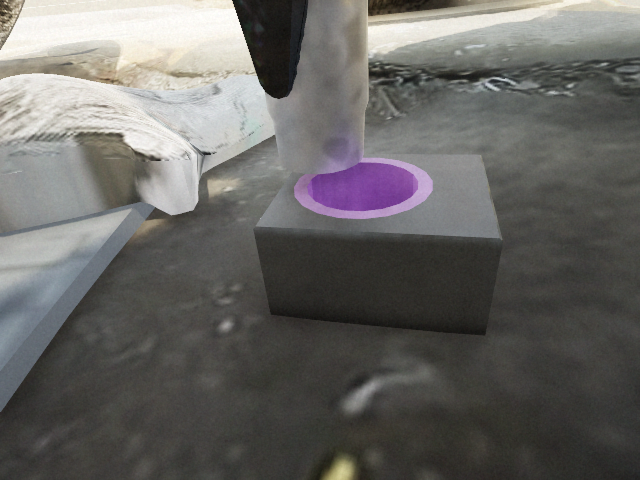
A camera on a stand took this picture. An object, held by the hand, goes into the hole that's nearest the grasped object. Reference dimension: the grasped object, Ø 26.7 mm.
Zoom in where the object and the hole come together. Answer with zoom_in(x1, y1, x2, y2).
zoom_in(180, 0, 520, 340)
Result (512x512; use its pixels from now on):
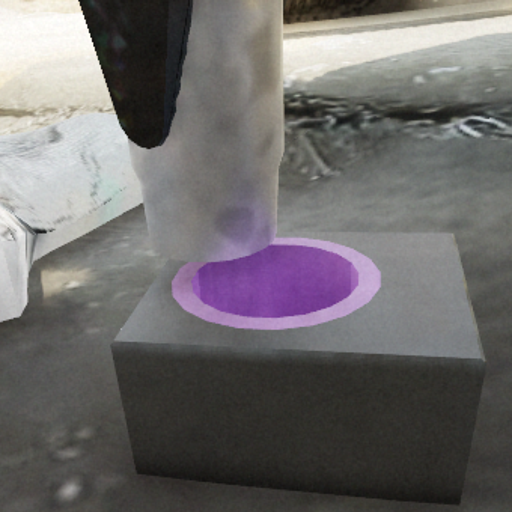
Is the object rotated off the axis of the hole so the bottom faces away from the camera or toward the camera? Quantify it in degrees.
Away, 0.8 deg
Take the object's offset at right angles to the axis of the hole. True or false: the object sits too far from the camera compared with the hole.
True
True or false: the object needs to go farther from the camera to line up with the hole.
False
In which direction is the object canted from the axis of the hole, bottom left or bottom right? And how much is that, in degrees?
Left, 0.7 deg
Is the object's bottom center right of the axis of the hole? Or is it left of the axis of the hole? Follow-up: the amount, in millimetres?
Left, 11.0 mm
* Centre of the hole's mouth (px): (274, 277)
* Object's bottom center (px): (213, 235)
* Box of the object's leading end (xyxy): [150, 212, 275, 262]
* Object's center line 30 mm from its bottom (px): (200, 62)
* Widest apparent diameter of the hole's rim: 167 px
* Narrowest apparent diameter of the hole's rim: 73 px
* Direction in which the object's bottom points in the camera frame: [0.07, 0.83, 0.56]
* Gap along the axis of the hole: 6.8 mm
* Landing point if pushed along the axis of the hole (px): (216, 268)
